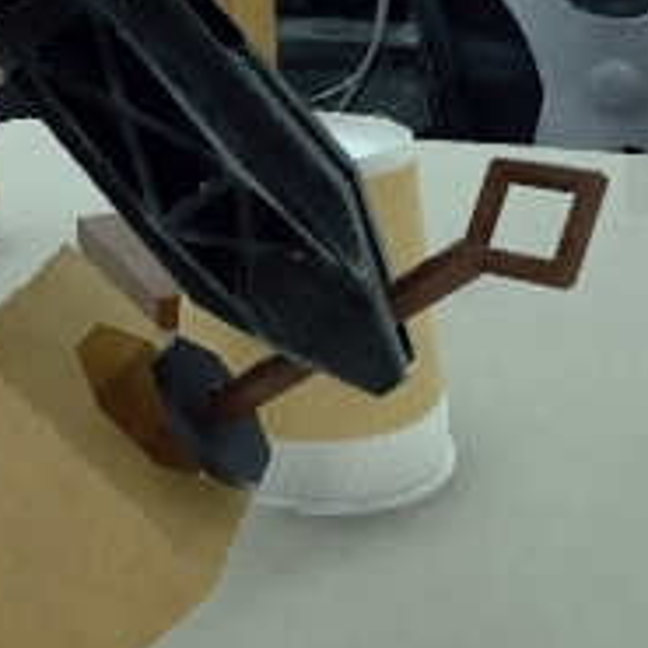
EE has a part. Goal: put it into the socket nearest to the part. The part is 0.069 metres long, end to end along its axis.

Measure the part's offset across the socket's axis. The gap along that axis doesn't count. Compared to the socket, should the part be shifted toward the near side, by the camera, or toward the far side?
Toward the far side, 5.6 mm.
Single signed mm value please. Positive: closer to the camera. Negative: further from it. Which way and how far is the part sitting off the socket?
5.6
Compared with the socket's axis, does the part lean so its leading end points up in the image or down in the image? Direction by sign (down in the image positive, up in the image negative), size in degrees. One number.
-11
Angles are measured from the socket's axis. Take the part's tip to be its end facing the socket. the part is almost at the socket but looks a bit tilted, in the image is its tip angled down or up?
its tip is angled up.
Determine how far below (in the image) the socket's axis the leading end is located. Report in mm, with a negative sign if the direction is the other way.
7.6
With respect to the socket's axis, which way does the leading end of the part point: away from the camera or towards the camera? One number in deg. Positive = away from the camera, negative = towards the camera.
-1
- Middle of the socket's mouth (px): [152, 398]
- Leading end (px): [204, 416]
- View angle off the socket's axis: 62 deg
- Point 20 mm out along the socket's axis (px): [232, 320]
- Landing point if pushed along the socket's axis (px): [174, 445]
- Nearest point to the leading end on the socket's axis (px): [181, 369]
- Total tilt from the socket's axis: 11 deg
